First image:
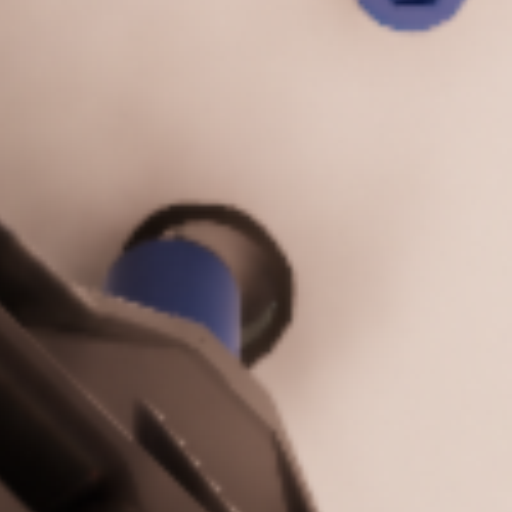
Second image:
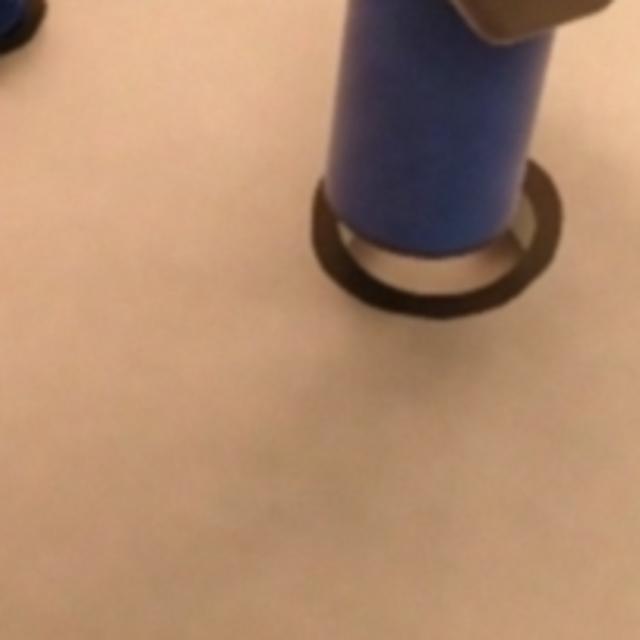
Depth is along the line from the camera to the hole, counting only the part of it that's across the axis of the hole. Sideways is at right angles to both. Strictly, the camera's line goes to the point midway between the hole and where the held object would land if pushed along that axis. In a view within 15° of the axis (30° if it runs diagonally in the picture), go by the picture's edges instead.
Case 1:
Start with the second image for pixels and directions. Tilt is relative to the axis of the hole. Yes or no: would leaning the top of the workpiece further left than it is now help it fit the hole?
yes

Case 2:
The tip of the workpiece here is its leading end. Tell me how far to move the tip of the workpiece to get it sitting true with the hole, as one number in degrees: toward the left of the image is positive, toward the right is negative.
-6.5°

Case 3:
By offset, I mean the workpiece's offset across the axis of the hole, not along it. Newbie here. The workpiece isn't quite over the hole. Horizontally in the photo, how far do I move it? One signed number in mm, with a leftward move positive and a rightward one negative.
-1.5 mm

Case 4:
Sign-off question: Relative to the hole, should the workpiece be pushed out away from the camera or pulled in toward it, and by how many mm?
Out away from the camera, 3.2 mm

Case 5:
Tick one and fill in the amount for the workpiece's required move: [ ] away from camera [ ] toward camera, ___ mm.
Away from camera, 3.2 mm

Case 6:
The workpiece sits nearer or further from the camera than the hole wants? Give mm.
Nearer, 3.2 mm.

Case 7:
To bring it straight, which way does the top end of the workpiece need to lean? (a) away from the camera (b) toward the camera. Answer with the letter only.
b

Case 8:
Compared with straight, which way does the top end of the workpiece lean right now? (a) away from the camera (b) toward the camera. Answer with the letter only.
a
